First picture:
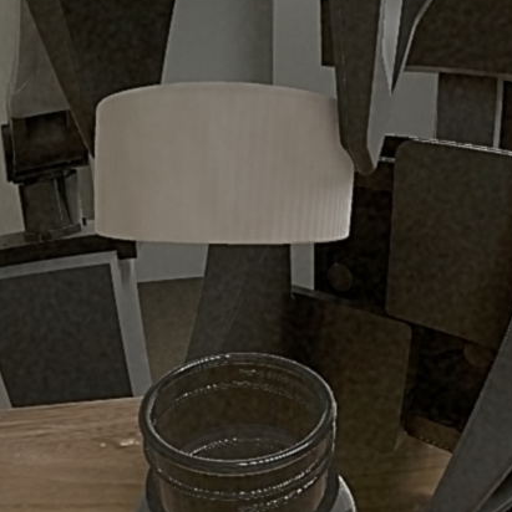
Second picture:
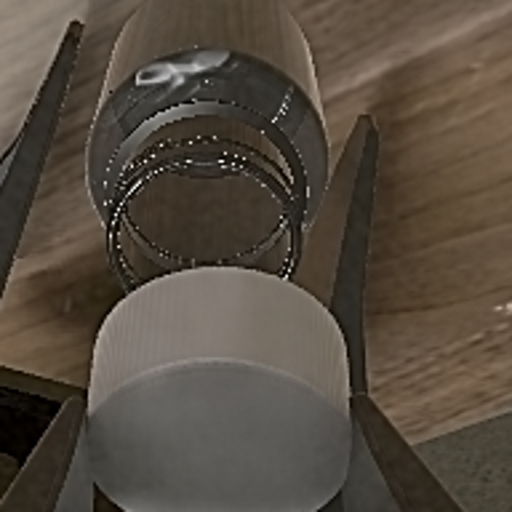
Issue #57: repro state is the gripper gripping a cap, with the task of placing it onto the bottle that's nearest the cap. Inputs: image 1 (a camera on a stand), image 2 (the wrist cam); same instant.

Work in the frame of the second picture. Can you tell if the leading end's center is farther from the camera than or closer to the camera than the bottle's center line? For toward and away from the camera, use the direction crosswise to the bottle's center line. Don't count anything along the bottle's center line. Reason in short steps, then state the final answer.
The second picture: leading end at (219, 364), bottle at (203, 247)
The first picture: leading end at (221, 226), bottle at (236, 399)
Let g be the gap along the axis, d the offset away from the second picture's camera, and s the offset to the right in the second picture
s ≈ 3.0 mm
In the second picture it looks 17.1 mm out along the axis: 0.48 g + 0.88 d - 0.02 s = 17.1
In the first picture it looks 25.7 mm out along the axis: 0.82 g + 0.51 d + 0.25 s = 25.7
Solving: g = 27.7 mm, d = 4.4 mm
Answer: farther

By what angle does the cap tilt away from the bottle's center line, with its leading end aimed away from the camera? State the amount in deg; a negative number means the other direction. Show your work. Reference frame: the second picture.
Leading end at (219, 364)
10 mm back along its center line: (217, 413)
If it were straight, that would be at (218, 405)
The difference has a component of 8.7 px farther from the camera
At about 5.56 px/mm, that's 8.7 / 5.56 = 1.6 mm
Its back end leans asin(1.6 / 10) = 9° that way, so its leading end points closer to the camera
Answer: -9

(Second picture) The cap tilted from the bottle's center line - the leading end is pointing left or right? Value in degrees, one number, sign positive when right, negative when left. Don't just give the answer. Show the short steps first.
Leading end at (219, 364)
10 mm back along its center line: (217, 413)
If it were straight, that would be at (218, 405)
The difference has a component of 0.3 px left
At about 7.08 px/mm, that's 0.3 / 7.08 = 0.0 mm
Its back end leans asin(0.0 / 10) = 0° that way
Answer: 0
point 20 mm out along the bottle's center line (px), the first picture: (229, 286)
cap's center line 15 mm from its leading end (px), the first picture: (226, 127)
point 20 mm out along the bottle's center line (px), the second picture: (200, 311)
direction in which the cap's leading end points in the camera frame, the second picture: [0.07, -0.73, 0.68]
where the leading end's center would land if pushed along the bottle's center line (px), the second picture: (220, 269)
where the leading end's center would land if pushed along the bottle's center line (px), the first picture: (230, 383)
